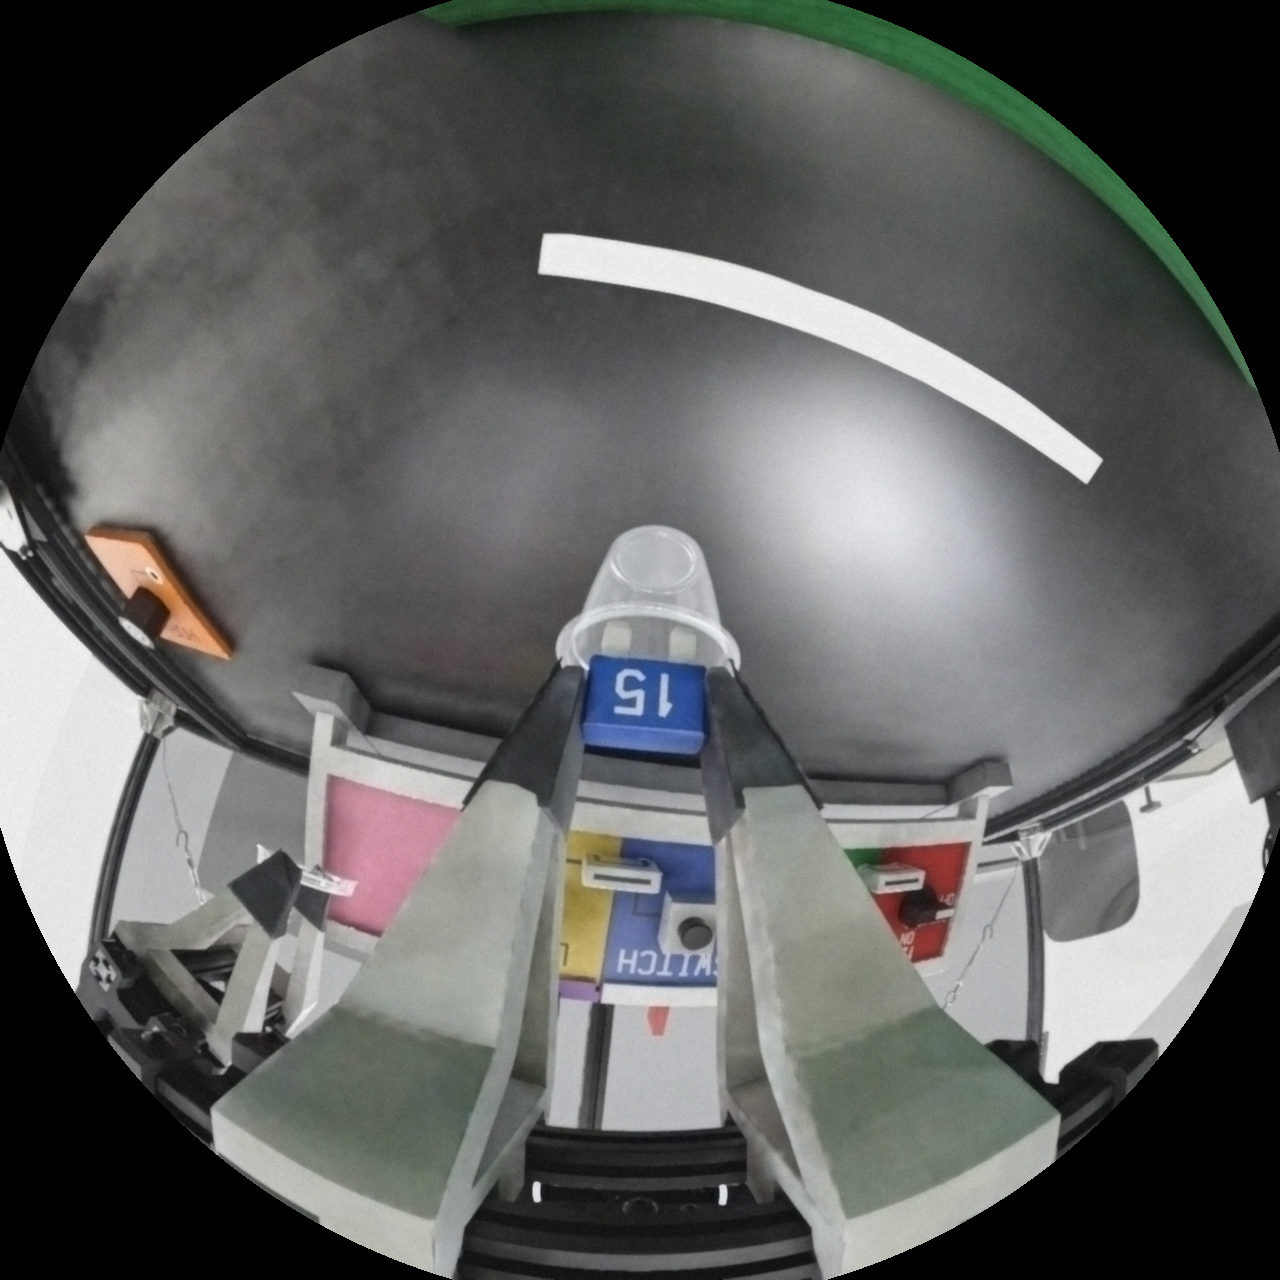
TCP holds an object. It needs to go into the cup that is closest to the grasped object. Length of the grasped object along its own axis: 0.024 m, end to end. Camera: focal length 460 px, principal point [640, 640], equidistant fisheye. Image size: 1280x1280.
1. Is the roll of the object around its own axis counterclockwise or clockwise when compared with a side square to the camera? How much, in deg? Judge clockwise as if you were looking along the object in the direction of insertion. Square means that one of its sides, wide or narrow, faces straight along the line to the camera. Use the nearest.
Clockwise, 2 deg

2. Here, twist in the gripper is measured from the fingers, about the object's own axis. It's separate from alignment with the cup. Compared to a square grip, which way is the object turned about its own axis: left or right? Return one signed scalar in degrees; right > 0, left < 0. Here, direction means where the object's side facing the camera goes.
3

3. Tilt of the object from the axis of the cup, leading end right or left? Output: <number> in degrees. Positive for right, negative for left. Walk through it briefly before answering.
Leading end at [651, 623]
20 mm back along its center line: [643, 720]
If it were straight, that would be at [642, 720]
The difference has a component of 1.0 px right
At about 6.1 px/mm, that's 1.0 / 6.1 = 0.2 mm
Its tail end leans asin(0.2 / 20) = 1° that way, so its leading end points left
=> -1

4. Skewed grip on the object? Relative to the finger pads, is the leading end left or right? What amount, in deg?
Right, 3 deg

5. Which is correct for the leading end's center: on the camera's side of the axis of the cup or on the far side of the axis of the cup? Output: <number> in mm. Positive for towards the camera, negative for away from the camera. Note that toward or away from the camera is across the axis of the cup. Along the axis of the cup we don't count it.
23.4

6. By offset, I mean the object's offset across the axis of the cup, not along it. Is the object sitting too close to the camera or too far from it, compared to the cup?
Too close
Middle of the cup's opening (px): [647, 666]
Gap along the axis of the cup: 5.2 mm
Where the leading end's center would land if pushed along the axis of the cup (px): [653, 602]
